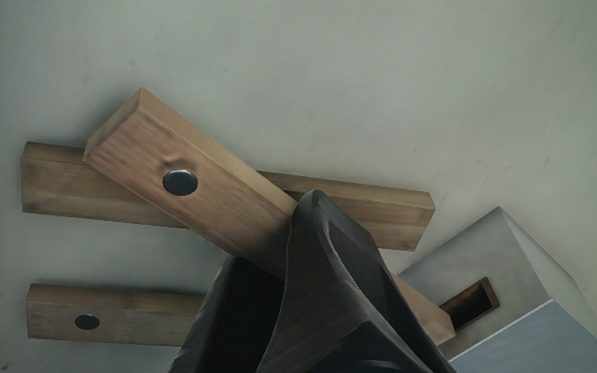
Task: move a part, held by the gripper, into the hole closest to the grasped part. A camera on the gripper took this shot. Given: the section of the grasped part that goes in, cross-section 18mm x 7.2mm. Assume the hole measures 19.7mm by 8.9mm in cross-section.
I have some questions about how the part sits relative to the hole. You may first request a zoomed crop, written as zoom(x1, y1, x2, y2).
zoom(330, 163, 540, 373)
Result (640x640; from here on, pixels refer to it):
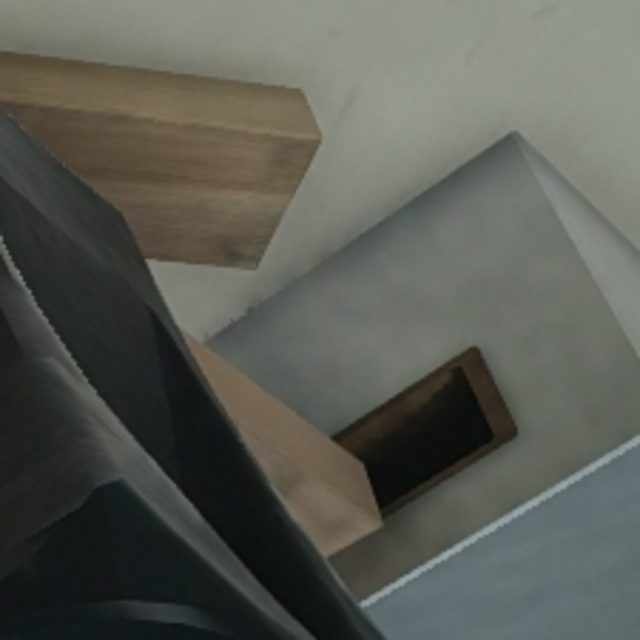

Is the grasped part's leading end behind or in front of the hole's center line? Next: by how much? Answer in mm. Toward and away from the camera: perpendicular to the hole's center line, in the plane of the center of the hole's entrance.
3.0 mm behind

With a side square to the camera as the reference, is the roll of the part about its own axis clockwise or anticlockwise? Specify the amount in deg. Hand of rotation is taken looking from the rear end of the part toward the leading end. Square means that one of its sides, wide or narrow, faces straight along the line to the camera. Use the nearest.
33.9° clockwise

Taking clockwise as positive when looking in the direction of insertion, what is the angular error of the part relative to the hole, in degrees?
2.9°

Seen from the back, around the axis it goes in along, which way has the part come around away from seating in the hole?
Clockwise

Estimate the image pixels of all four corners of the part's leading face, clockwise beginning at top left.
(212, 549), (364, 462), (385, 527), (228, 614)

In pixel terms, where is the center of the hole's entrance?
(389, 456)

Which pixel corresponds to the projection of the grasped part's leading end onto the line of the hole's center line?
(385, 453)

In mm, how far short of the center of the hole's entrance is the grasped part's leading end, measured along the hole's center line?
0.7 mm

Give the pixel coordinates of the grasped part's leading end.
(296, 538)

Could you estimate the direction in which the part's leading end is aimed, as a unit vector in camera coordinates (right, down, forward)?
[0.68, 0.51, 0.53]

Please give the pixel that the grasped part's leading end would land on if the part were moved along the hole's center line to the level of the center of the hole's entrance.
(300, 541)

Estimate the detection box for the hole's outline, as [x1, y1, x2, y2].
[291, 363, 495, 548]
